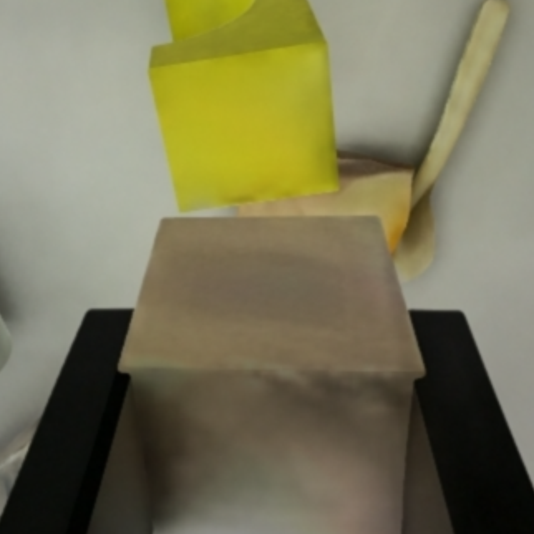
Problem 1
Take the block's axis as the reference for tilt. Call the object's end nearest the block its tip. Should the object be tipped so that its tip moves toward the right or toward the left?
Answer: Its tip should move toward the left.

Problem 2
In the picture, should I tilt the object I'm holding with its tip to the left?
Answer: Yes

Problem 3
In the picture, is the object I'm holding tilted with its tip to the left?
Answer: No

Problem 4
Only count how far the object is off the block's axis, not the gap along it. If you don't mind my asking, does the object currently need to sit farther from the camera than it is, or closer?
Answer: closer

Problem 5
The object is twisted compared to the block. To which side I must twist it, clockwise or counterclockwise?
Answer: Counterclockwise

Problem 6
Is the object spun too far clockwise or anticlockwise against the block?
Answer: clockwise

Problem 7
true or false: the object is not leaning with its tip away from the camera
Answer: false

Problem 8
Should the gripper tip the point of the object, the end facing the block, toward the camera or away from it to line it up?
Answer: Toward the camera

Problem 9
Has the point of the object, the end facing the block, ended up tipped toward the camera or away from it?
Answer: Away from it
